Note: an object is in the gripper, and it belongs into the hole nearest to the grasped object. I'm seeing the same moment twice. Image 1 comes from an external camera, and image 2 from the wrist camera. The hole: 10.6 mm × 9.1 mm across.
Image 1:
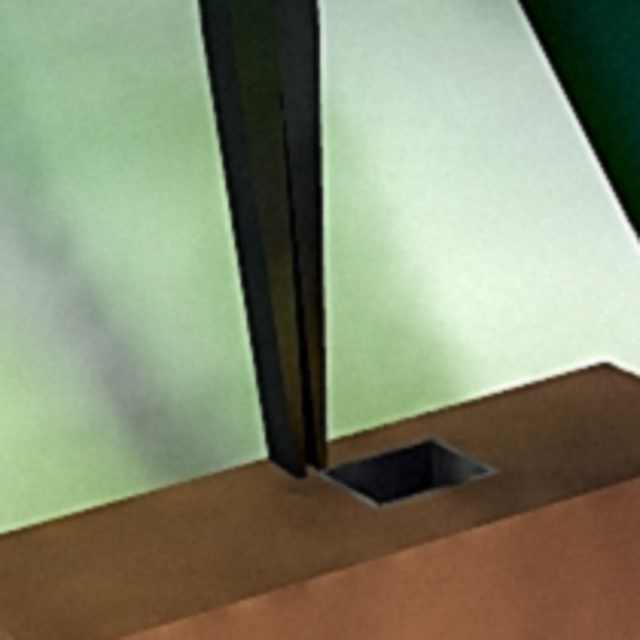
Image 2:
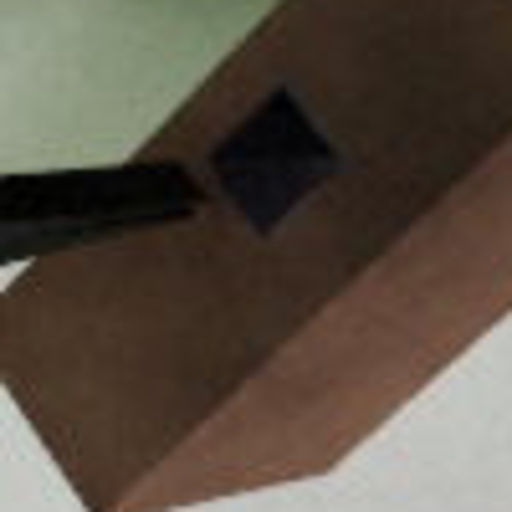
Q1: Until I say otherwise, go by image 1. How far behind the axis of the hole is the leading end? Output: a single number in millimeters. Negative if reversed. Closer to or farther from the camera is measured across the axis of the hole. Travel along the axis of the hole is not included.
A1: -1

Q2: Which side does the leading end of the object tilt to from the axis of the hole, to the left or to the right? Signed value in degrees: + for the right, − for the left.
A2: 0

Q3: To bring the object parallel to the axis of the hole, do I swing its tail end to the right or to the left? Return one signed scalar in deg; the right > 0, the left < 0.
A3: 0

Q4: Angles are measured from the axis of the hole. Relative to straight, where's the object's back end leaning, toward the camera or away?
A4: It's leaning toward the camera.

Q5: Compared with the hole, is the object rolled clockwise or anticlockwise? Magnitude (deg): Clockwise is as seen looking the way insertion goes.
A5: 1 deg anticlockwise

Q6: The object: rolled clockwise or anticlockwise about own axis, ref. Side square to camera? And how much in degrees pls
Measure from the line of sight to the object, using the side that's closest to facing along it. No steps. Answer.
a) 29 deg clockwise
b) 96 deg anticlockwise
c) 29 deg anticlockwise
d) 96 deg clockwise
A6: c
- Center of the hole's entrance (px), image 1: (405,472)
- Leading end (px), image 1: (298,464)
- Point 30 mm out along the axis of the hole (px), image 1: (380,113)
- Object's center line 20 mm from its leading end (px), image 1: (278,233)
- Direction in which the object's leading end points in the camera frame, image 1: [0.06, 0.88, 0.47]
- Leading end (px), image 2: (184,189)
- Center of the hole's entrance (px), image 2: (272,161)
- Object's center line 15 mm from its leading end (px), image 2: (93,205)
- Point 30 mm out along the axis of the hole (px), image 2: (79,169)
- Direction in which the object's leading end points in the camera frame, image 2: [0.62, -0.12, 0.78]
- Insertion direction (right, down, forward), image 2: [0.63, -0.05, 0.77]
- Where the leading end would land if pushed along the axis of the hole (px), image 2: (194,188)
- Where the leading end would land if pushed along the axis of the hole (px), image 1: (299,484)
